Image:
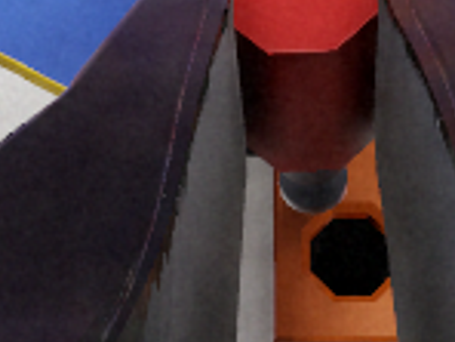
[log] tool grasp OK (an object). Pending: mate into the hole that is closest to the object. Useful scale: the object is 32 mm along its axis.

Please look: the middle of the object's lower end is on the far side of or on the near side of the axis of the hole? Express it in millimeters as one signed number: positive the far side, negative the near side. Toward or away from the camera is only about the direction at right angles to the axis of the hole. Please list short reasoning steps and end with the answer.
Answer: Leading end at [315, 204], hole at [351, 251]
Gap along the axis ≈ 1.2 mm
Pushed straight in, it lands at [314, 208]
Its miss has a component of 32.5 px to the far side
Scale that way ≈ 10.68 px/mm
Offset = 32.5 / 10.68 = 3.0 mm
Answer: 3.0
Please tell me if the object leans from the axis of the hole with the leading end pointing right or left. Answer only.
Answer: right
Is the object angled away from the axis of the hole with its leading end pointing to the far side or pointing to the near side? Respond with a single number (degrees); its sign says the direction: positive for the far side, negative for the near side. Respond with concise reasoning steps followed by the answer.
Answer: If it were straight, the object would be seen about 21° from end-on
It's seen about 30° from end-on
Its top leans 30 - 21 = 9° to the far side, so its leading end points to the near side
Answer: -9
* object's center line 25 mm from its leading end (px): [303, 38]
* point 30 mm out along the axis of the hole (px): [389, 114]
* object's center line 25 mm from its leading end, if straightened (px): [338, 86]
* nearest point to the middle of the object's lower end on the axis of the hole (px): [353, 246]
